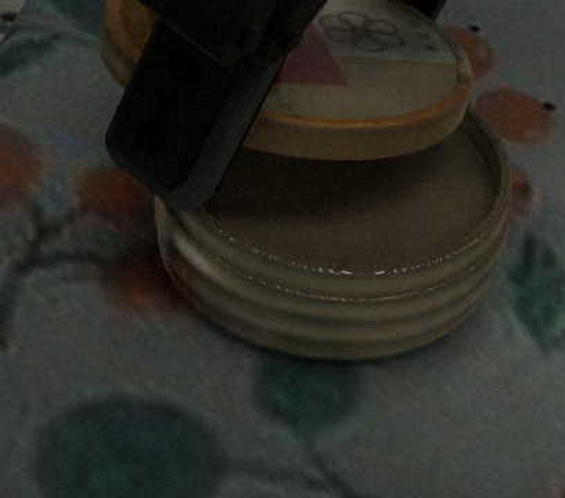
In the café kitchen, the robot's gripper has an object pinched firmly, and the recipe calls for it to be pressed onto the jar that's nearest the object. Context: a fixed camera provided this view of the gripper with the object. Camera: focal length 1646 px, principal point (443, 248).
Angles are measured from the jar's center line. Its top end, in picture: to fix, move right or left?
left
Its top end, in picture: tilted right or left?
right
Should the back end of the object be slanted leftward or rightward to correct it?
It should be slanted leftward.
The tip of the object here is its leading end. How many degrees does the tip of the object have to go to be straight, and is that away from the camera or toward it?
10.9°, away from the camera
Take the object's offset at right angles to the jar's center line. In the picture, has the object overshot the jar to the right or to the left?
It has overshot to the left.
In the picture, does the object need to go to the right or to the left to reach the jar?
It needs to go to the right.
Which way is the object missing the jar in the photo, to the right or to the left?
It's missing it to the left.
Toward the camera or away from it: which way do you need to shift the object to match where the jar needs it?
Toward
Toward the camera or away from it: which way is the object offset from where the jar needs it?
Away
